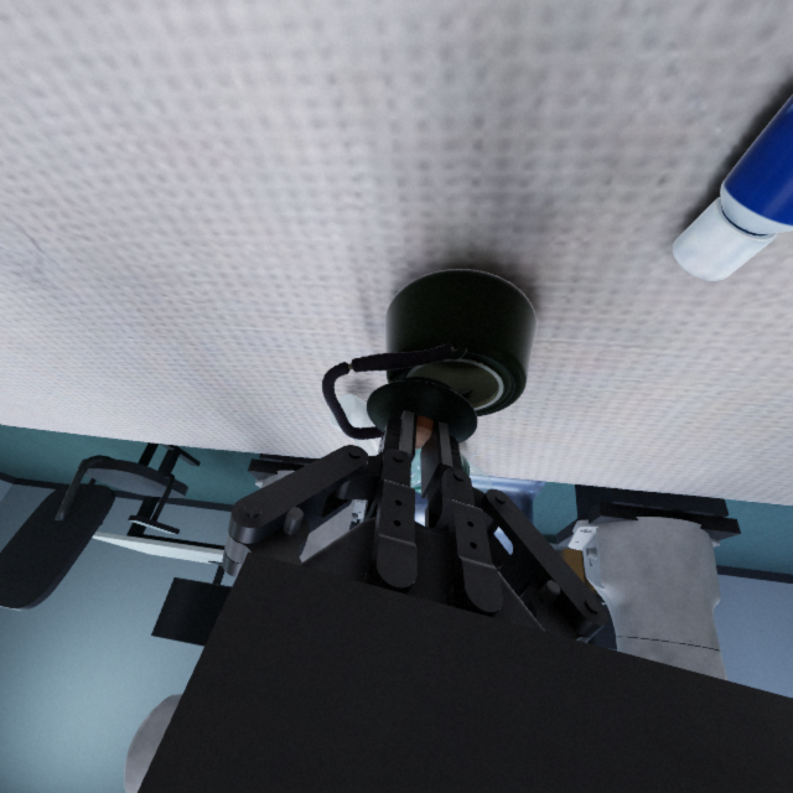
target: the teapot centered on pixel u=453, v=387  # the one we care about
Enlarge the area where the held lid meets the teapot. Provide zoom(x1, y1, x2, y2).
zoom(330, 280, 550, 500)
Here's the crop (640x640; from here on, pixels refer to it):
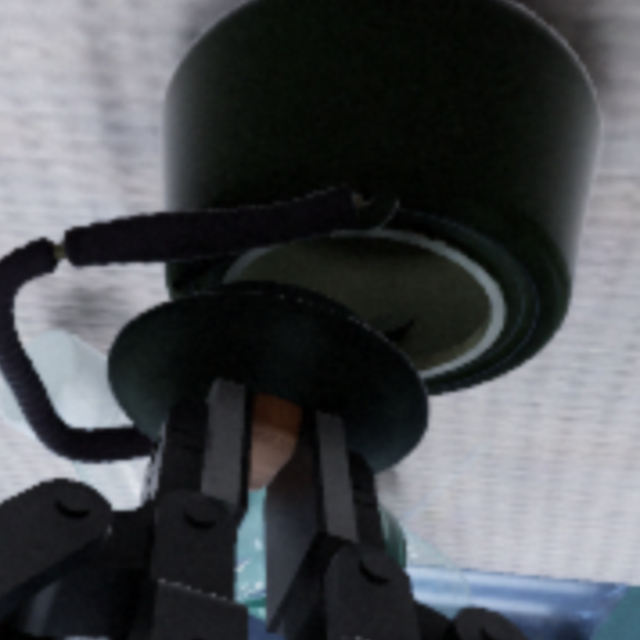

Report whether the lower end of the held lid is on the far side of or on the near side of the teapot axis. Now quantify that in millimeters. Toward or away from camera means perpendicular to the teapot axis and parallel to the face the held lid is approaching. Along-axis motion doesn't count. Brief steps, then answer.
Leading end at (274, 348), teapot at (359, 312)
Gap along the axis ≈ 17.2 mm
Pushed straight in, it lands at (284, 275)
Its miss has a component of 29.4 px to the near side
Scale that way ≈ 2.68 px/mm
Offset = 29.4 / 2.68 = 11.0 mm
Answer: Near side, 11.0 mm

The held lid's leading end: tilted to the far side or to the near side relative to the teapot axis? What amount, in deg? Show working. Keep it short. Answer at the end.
If it were straight, the held lid would be seen about 59° from end-on
It's seen about 55° from end-on
Its tail end leans 59 - 55 = 4° to the near side, so its leading end points to the far side
Answer: Far side, 4 degrees

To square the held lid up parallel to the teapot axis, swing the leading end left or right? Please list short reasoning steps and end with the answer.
Leading end at (274, 348)
20 mm back along its center line: (257, 434)
If it were straight, that would be at (262, 439)
The difference has a component of 5.4 px left
At about 5.4 px/mm, that's 5.4 / 5.4 = 1.0 mm
Its tail end leans asin(1.0 / 20) = 3° that way, so its leading end points right
Answer: Left

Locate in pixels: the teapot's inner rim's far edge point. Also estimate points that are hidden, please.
(348, 375)

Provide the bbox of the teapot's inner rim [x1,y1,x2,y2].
[233, 235, 492, 377]

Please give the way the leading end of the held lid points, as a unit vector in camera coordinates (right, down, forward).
[0.20, -0.80, 0.57]

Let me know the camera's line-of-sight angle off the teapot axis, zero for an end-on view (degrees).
57 degrees

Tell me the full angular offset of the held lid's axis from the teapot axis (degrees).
5 degrees
